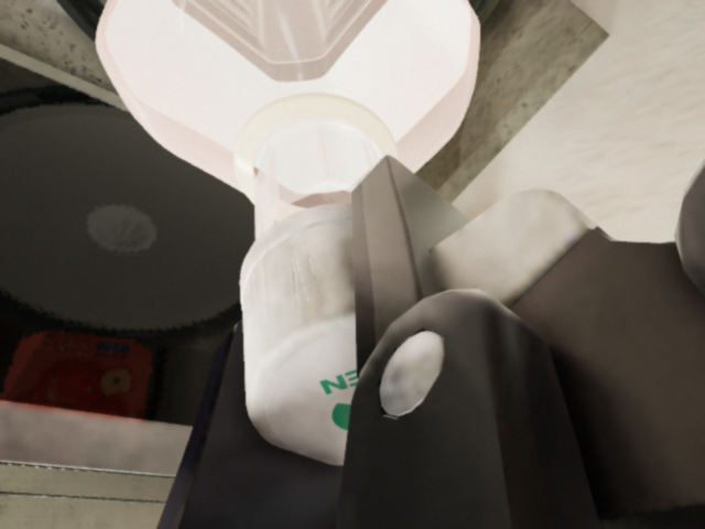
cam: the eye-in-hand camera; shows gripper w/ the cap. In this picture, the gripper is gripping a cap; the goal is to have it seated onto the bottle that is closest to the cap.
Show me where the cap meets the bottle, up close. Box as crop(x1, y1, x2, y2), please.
crop(180, 140, 510, 470)
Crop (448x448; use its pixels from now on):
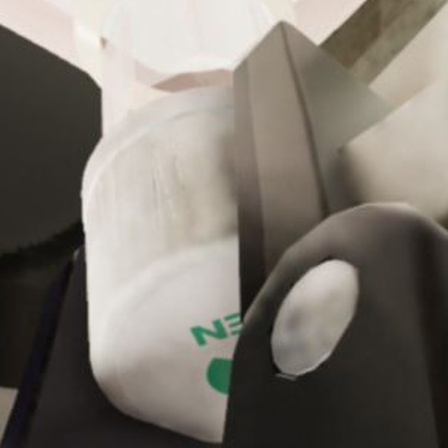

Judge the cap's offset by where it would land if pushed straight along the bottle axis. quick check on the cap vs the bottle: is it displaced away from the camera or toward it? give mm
away from the camera, 1.7 mm

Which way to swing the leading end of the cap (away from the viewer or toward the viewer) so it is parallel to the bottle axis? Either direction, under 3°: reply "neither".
Toward

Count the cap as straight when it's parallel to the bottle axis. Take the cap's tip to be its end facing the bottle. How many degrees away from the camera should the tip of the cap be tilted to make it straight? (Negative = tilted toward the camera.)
-9°

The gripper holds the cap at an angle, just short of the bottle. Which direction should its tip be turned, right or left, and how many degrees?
Right, 2 degrees
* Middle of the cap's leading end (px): [216, 197]
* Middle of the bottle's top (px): [206, 135]
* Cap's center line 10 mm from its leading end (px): [229, 257]
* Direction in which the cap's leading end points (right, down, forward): [-0.16, -0.60, 0.78]

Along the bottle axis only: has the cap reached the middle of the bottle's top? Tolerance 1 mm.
No
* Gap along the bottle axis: 8.7 mm
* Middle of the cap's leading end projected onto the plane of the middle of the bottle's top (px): [208, 145]
